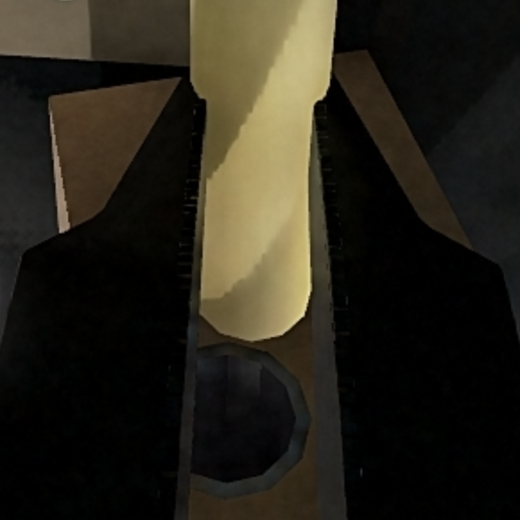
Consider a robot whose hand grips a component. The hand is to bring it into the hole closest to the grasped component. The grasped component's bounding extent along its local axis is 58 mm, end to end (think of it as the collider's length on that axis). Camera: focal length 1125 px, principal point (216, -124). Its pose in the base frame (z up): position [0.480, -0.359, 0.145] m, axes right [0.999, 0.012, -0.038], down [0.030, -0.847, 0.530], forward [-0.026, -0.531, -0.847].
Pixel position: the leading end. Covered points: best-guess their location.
(251, 287)

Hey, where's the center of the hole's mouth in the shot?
(227, 415)

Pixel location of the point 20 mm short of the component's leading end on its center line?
(256, 171)

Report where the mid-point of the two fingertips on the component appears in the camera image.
(259, 71)

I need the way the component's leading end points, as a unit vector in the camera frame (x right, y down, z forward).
[-0.01, 0.83, 0.56]

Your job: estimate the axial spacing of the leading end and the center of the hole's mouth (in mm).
21

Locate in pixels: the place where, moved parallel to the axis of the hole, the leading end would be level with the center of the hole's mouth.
(245, 395)

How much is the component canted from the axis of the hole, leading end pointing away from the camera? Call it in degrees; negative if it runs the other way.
+2.1

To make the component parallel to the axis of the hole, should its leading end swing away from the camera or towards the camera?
Towards

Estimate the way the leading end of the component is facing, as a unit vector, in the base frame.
[0.00, -1.00, -0.04]

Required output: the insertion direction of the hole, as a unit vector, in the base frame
[-0.01, -1.00, 0.00]

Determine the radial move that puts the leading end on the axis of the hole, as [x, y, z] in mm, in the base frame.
[-2.2, 0.0, 2.9]

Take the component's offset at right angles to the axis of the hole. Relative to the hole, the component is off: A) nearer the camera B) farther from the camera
B

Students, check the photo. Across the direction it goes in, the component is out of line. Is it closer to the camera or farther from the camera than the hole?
Farther

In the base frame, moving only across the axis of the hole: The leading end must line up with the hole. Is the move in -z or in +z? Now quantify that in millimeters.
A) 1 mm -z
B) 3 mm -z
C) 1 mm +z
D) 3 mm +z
D
